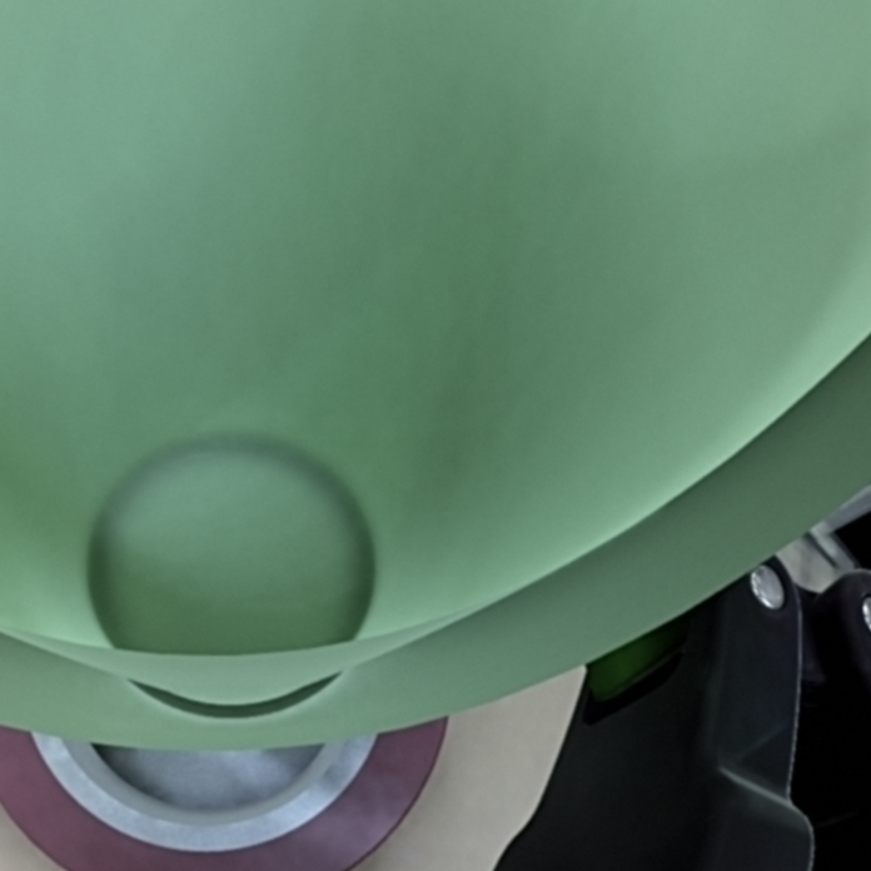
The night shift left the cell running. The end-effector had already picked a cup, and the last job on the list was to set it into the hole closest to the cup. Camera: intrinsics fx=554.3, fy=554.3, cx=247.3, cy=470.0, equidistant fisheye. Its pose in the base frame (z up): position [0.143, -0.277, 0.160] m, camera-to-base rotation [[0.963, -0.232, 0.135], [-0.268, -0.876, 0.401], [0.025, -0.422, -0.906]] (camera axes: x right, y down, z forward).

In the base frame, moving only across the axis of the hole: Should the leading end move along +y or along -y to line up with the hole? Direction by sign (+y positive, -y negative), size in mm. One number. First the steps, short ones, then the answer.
Move right ≈ -6.6 mm, along [0.96, -0.27, 0.00]
Move down in the image ≈ 21.0 mm, along [-0.27, -0.96, 0.00]
y: -6.6 × -0.27 + 21.0 × -0.96 = -18.4 mm
Final answer: -18.4

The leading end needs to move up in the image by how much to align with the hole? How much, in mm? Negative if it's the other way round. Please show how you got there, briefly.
Leading end at (231, 569), hole at (201, 666)
Gap along the axis ≈ 6.9 mm
Pushed straight in, it lands at (231, 576)
Its miss has a component of 90.4 px up in the image
Scale that way ≈ 4.3 px/mm
Offset = 90.4 / 4.3 = 21.0 mm
Final answer: -21.0

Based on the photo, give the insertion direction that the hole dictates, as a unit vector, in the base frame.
[0.00, 0.00, -1.00]

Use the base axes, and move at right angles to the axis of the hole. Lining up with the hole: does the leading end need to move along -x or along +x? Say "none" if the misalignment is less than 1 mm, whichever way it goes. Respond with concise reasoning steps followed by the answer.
Move right ≈ -6.6 mm, along [0.96, -0.27, 0.00]
Move down in the image ≈ 21.0 mm, along [-0.27, -0.96, 0.00]
x: -6.6 × 0.96 + 21.0 × -0.27 = -12.0 mm
Final answer: -x

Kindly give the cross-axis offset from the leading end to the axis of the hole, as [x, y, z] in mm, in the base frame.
[-11.9, -18.5, 0.0]

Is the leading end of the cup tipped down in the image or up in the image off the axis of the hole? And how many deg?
4 degrees down

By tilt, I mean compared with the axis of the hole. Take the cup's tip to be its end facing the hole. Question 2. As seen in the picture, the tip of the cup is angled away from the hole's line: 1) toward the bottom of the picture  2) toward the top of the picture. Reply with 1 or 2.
1

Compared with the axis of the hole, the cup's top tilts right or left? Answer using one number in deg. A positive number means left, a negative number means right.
1

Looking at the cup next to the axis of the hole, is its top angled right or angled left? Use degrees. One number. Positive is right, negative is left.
-1

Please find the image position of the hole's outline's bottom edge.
(199, 826)

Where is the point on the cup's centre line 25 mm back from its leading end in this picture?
(229, 524)

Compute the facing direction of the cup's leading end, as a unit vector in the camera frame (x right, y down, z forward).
[-0.02, 0.49, 0.87]

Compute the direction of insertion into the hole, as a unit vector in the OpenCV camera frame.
[-0.03, 0.42, 0.91]
